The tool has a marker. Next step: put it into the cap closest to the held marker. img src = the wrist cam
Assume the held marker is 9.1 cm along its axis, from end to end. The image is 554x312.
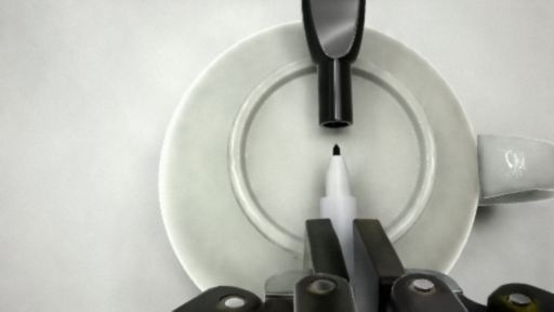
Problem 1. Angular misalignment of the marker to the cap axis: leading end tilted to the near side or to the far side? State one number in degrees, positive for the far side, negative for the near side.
1

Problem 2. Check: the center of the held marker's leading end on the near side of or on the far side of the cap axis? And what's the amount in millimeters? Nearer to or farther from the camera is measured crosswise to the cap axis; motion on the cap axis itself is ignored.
near side, 2 mm

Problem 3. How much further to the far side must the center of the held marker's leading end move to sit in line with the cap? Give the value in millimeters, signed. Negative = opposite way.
2
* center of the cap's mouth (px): [335, 124]
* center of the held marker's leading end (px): [336, 143]
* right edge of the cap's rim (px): [348, 124]
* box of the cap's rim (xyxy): [323, 121, 348, 127]
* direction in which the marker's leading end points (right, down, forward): [-0.01, -0.98, 0.20]
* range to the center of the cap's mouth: 18.3 cm
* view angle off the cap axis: 77 degrees
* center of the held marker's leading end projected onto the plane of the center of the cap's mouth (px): [335, 123]
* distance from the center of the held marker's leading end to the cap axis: 2 mm
